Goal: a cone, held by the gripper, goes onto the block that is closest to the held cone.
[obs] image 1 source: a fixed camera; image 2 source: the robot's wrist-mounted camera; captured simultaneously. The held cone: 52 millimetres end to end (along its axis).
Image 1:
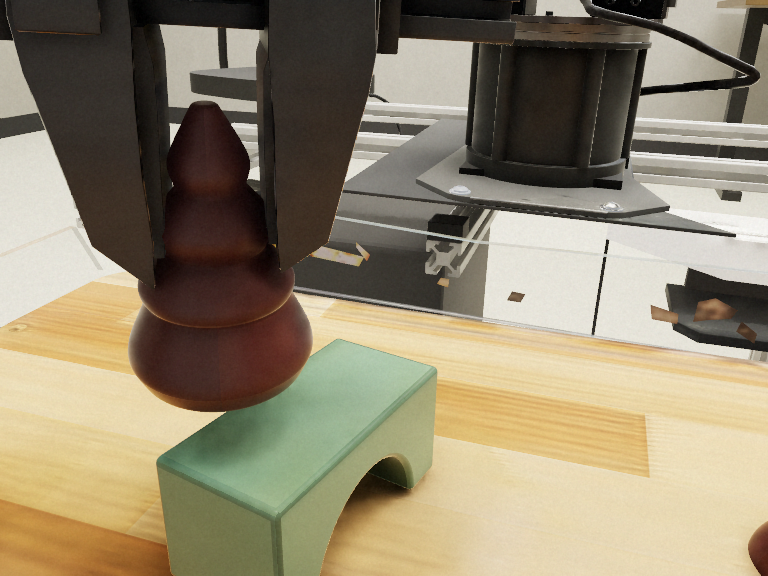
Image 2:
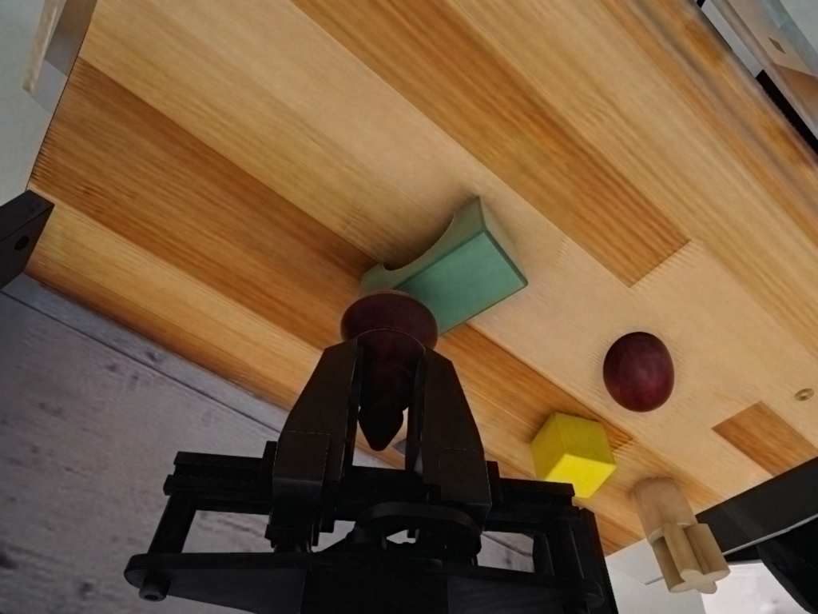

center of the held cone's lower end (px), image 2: (390, 319)
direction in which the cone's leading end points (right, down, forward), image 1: [-0.05, 0.87, 0.49]
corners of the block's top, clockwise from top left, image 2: (352, 313), (485, 227), (530, 286), (401, 360)
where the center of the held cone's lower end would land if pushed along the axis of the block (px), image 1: (229, 421)
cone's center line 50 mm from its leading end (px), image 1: (204, 112)
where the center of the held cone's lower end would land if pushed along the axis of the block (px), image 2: (392, 299)
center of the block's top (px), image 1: (313, 405)
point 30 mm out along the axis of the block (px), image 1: (310, 274)
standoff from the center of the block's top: 12.5 mm
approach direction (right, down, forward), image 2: [0.03, -0.58, 0.81]
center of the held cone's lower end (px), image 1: (225, 367)
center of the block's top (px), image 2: (439, 300)
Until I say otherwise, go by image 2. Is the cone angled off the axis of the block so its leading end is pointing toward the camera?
yes
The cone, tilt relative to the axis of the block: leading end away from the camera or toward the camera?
toward
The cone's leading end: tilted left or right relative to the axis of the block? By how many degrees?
right, 0.6°
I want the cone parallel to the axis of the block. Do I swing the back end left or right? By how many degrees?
right, 0.6°
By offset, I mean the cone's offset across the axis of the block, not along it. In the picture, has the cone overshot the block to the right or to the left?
It has overshot to the left.
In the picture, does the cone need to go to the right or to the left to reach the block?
It needs to go to the right.
